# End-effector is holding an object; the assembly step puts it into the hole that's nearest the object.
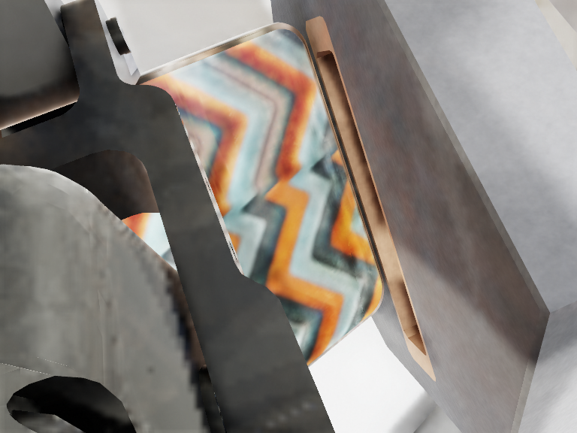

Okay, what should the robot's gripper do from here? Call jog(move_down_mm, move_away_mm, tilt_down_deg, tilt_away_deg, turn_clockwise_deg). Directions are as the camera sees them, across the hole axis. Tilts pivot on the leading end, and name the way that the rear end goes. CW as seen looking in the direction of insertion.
jog(13.7, -9.6, -9, 24, -2)
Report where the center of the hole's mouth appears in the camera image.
(373,210)
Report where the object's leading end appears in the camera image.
(332,169)
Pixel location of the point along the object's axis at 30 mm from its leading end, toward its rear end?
(246,221)
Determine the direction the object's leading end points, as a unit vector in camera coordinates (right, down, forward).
[0.73, -0.46, 0.51]
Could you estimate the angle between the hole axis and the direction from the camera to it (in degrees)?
75°
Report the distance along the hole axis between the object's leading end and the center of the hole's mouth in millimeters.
4 mm
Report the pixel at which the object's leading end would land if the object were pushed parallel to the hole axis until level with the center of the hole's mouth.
(344,164)
